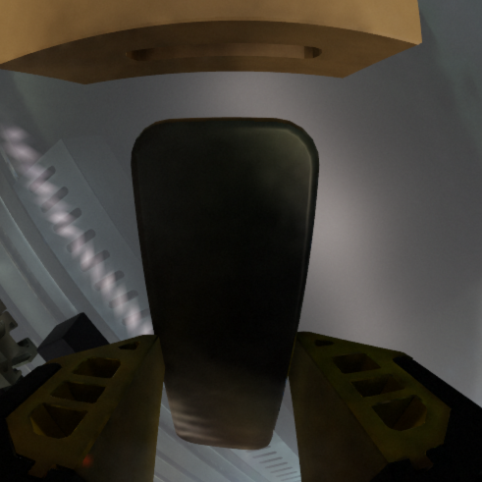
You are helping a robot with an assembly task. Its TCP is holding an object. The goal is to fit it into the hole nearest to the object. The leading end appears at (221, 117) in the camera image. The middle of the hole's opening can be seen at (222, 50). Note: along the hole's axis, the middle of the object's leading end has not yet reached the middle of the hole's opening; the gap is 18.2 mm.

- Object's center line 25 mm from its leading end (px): (222, 222)
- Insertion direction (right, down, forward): [-0.01, -0.94, -0.35]
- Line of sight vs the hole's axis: 74 deg
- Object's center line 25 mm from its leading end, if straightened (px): (221, 224)
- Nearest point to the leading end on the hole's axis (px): (223, 118)
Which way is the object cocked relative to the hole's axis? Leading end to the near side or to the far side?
Near side
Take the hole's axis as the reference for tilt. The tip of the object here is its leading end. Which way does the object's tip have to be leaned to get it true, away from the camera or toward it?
Away
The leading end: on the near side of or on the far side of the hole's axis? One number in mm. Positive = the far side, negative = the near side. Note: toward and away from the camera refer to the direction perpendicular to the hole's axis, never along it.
-9
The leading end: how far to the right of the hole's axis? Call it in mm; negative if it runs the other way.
0
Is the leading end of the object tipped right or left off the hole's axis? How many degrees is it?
0 deg
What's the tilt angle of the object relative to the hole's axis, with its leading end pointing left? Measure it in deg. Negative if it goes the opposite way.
0
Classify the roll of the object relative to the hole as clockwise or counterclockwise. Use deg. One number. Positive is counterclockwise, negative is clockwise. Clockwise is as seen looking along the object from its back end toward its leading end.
4
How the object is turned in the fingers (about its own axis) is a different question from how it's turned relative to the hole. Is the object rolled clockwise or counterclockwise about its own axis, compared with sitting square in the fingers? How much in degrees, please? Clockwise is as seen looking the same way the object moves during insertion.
Counterclockwise, 9 deg
